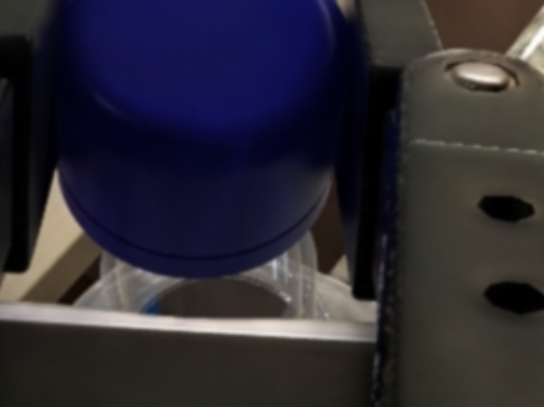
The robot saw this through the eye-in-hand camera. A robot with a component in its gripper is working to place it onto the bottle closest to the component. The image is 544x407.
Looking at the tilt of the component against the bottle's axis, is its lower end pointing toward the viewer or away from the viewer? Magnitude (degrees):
1.1 degrees away
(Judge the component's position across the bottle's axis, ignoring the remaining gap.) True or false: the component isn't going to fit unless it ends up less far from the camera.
True
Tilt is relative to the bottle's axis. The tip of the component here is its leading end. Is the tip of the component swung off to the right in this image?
No.
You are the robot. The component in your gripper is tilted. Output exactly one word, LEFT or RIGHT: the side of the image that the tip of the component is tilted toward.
LEFT
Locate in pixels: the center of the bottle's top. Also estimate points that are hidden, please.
x=208, y=262
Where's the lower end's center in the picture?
x=194, y=157
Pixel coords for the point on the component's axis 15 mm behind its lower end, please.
x=199, y=70
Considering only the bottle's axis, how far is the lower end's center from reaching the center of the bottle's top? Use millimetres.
17 mm
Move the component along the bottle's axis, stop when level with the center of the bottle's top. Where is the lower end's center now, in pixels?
x=205, y=243
